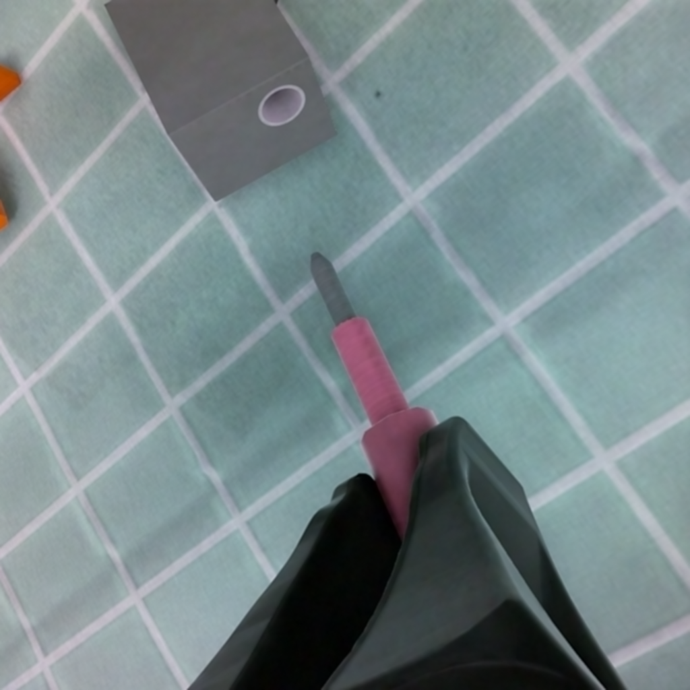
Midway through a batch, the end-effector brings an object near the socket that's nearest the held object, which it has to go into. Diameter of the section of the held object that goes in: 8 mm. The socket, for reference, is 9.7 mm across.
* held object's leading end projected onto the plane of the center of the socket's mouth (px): (252, 140)
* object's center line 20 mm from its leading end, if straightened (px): (356, 329)
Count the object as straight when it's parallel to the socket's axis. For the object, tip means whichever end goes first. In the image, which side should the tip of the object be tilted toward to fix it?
Left
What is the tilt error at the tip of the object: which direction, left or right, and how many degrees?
Right, 3°
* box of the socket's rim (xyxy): [261, 88, 301, 122]
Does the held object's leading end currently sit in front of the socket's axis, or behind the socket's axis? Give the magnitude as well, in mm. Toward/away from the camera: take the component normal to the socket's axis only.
behind, 4.8 mm
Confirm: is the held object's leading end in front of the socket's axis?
no
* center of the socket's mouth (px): (281, 105)
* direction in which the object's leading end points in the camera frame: [-0.38, -0.82, 0.43]
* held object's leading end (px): (314, 254)
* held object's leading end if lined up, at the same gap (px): (349, 219)
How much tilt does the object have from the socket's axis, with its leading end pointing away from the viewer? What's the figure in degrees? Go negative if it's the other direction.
2
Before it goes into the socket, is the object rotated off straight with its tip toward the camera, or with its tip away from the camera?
It's rotated with its tip away from the camera.
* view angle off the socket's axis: 49°
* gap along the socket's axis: 34.5 mm
